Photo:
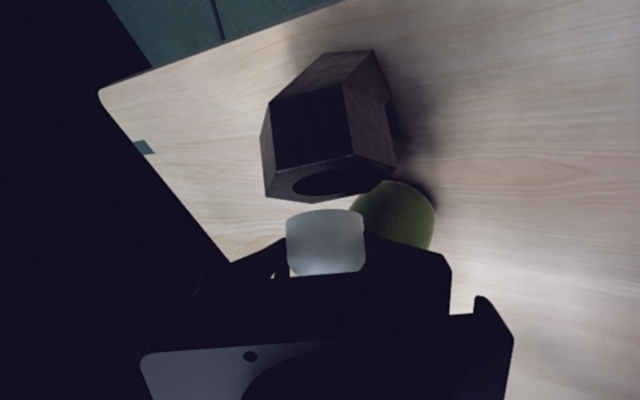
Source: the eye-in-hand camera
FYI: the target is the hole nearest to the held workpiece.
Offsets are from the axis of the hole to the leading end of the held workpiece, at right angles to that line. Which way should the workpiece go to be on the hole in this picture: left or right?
right
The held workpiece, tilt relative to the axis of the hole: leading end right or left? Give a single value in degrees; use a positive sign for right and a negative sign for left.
5
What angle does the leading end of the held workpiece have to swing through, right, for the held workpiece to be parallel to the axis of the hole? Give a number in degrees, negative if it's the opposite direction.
-5
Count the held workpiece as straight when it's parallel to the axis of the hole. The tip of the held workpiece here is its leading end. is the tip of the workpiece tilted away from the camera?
yes
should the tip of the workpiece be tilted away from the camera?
no
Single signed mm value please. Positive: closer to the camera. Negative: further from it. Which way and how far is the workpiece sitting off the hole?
7.8
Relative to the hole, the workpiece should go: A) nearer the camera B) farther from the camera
B
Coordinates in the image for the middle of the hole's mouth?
(329, 184)
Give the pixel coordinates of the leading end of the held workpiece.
(324, 221)
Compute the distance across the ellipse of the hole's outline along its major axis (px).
75 px
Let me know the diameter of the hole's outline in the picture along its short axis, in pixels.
24 px
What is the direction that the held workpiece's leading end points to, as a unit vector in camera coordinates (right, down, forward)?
[-0.06, -0.93, 0.36]
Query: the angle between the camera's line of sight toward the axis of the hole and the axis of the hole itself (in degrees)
71 deg
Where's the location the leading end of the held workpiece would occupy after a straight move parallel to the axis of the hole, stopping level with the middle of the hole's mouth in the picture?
(318, 181)
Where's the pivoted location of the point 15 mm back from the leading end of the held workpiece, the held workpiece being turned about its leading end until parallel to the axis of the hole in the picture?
(327, 247)
